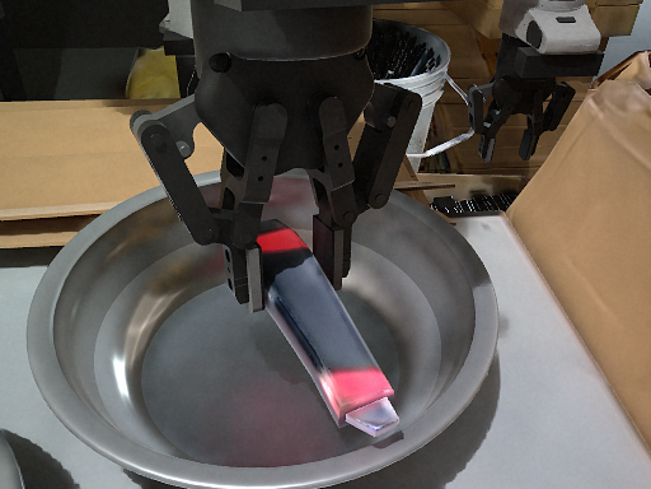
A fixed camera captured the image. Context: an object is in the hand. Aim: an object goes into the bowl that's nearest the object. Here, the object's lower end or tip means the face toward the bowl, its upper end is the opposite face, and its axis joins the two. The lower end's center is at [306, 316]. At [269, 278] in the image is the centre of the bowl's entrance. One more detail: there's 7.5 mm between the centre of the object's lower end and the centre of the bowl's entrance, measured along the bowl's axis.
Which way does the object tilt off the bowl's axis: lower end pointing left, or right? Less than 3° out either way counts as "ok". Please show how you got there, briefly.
Lower end at [306, 316]
10 mm back along its center line: [306, 302]
If it were straight, that would be at [306, 301]
The difference has a component of 0.2 px left
At about 1.98 px/mm, that's 0.2 / 1.98 = 0.1 mm
Its upper end leans asin(0.1 / 10) = 1° that way, so its lower end points right
So: ok
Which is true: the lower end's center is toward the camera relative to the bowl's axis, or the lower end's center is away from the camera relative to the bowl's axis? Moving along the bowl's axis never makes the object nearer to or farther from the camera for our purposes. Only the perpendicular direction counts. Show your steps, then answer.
Lower end at [306, 316], bowl at [269, 278]
Gap along the axis ≈ 7.5 mm
Pushed straight in, it lands at [305, 326]
Its miss has a component of 48.3 px toward the camera
Scale that way ≈ 1.26 px/mm
Offset = 48.3 / 1.26 = 38.3 mm
So: Toward
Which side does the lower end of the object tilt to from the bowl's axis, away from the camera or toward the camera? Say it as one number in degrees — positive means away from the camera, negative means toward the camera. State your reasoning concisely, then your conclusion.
Lower end at [306, 316]
10 mm back along its center line: [306, 302]
If it were straight, that would be at [306, 301]
The difference has a component of 0.3 px toward the camera
At about 1.37 px/mm, that's 0.3 / 1.37 = 0.2 mm
Its upper end leans asin(0.2 / 10) = 1° that way, so its lower end points away from the camera
So: 1
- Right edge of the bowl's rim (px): [478, 275]
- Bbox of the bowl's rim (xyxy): [41, 170, 484, 473]
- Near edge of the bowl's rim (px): [265, 474]
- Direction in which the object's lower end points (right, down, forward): [-0.02, 0.78, 0.63]
